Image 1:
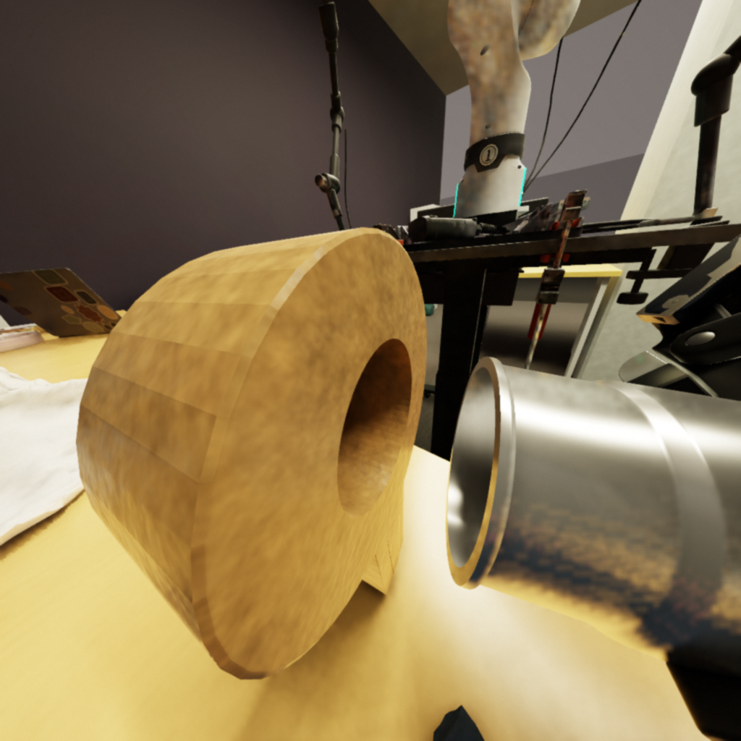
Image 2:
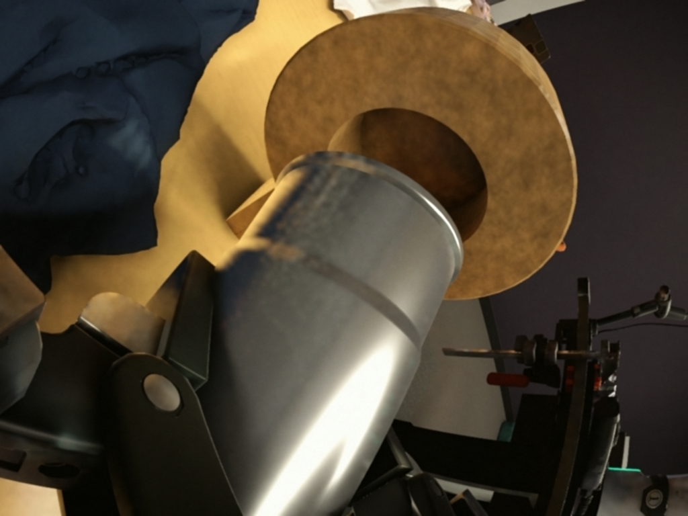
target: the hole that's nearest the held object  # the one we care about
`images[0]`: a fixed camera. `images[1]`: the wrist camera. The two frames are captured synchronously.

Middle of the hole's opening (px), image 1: [386, 423]
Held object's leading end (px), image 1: [465, 454]
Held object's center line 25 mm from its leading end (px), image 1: [567, 481]
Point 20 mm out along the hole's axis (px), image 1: [446, 439]
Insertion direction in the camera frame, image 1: [-0.89, -0.15, 0.43]
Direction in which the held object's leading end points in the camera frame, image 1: [-0.95, -0.18, 0.27]
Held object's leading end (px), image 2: [364, 233]
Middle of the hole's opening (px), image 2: [401, 189]
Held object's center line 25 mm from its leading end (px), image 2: [322, 307]
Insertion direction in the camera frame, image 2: [0.45, -0.68, 0.58]
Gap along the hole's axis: 25.8 mm
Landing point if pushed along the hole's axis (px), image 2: [394, 185]
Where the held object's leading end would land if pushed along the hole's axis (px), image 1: [384, 430]
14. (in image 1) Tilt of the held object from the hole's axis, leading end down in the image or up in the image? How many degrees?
1° down
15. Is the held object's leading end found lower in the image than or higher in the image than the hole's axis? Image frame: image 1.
Lower
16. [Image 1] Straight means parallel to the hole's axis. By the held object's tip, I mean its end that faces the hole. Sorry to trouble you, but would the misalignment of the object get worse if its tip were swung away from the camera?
No
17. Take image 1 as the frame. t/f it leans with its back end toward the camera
false
